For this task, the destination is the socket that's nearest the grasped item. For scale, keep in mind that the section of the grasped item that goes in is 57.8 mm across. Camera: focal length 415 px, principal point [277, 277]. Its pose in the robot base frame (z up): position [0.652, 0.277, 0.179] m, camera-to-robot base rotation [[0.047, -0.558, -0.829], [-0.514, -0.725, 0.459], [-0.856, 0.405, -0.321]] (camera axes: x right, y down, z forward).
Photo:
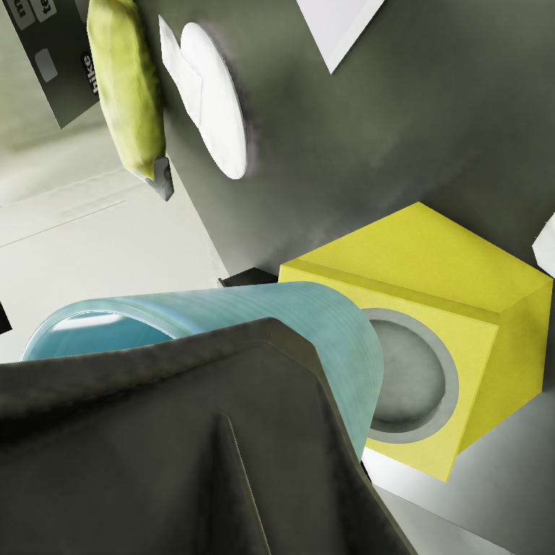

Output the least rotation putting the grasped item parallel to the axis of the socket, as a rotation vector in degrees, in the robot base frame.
[1, -1, -1]

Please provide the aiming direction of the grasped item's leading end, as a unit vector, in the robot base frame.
[-0.59, 0.28, -0.76]

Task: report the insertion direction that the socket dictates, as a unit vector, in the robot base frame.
[-0.58, 0.31, -0.76]

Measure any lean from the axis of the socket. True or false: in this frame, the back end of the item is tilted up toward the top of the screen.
True

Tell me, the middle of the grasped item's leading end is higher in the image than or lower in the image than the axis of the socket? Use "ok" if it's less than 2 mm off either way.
higher

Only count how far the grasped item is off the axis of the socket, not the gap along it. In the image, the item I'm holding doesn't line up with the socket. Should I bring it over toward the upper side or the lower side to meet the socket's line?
lower

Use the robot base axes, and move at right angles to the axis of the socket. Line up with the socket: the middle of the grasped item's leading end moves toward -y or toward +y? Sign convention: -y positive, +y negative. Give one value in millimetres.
29.3

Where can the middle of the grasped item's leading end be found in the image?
[309, 354]

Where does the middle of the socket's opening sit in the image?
[381, 377]

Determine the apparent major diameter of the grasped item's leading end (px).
154

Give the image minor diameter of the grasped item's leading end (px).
128

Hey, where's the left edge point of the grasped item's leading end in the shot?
[245, 340]

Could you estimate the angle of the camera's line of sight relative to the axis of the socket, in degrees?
29

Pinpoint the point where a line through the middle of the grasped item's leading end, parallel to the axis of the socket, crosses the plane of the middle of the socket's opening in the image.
[356, 310]
